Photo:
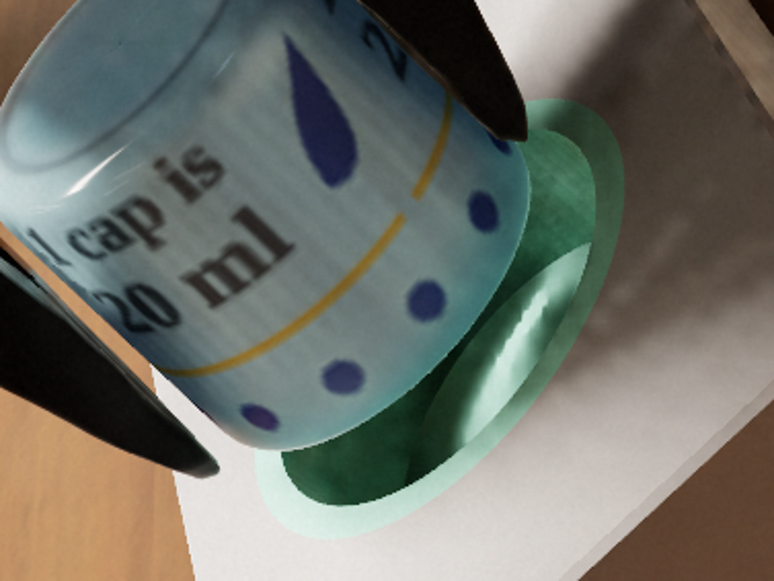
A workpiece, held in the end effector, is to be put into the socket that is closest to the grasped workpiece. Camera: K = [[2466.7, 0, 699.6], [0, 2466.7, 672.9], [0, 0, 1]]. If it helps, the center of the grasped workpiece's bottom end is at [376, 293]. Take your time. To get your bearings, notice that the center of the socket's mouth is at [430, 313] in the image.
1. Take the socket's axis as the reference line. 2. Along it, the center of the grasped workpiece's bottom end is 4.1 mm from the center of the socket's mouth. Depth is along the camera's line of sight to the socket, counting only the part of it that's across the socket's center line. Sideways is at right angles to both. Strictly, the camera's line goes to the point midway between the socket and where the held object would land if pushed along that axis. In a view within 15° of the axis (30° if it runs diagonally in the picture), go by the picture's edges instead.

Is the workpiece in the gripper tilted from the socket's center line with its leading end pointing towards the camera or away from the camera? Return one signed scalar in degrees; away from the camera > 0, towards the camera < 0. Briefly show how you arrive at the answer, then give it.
If it were straight, the workpiece would be seen about 63° from end-on
It's seen about 62° from end-on
Its back end leans 63 - 62 = 1° towards the camera, so its leading end points away from the camera
Answer: 1
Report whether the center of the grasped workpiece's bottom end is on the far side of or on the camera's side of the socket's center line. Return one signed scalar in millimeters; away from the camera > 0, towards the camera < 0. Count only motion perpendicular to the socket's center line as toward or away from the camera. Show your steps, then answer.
Leading end at [376, 293], socket at [430, 313]
Gap along the axis ≈ 4.1 mm
Pushed straight in, it lands at [411, 320]
Its miss has a component of 11.3 px away from the camera
Scale that way ≈ 5.72 px/mm
Offset = 11.3 / 5.72 = 2.0 mm
Answer: 2.0
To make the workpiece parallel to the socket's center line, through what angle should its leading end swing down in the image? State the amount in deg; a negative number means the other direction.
-6
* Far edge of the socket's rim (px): [350, 253]
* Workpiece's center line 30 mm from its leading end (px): [119, 45]
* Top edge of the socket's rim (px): [564, 136]
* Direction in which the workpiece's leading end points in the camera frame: [0.57, 0.53, 0.63]
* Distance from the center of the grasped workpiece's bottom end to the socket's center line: 2.4 mm
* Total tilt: 6°
